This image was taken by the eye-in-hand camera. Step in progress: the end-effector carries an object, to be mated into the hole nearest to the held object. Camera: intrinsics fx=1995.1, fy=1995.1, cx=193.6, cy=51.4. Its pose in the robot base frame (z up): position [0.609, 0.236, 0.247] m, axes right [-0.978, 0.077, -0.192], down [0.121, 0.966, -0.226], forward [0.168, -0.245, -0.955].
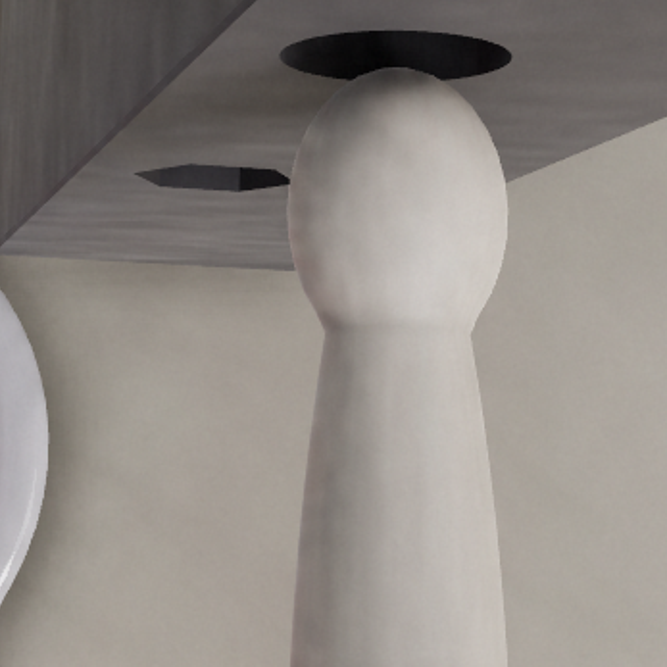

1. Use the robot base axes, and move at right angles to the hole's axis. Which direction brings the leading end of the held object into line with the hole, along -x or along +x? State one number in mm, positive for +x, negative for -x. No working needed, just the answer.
-0.2
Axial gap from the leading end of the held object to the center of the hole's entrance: 0.1 mm
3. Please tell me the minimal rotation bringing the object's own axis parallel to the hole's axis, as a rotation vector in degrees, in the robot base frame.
[0, 0, 0]
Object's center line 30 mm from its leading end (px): (397, 523)
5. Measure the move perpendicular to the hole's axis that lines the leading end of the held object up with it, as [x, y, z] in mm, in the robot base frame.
[-0.2, 0.0, 3.0]
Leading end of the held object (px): (396, 69)
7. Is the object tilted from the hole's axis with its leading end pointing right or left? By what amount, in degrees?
0 degrees
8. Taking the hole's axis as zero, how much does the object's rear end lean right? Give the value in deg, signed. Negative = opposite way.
0
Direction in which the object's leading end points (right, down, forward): [0.02, -0.97, 0.23]
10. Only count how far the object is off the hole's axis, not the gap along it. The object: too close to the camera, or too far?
Too far
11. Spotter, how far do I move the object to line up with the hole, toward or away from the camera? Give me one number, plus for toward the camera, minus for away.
+3.0 mm
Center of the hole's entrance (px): (395, 57)
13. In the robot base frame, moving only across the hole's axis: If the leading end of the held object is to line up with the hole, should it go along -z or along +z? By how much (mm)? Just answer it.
+z, 3.0 mm
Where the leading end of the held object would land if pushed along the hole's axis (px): (396, 67)
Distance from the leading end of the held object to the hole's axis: 3.0 mm
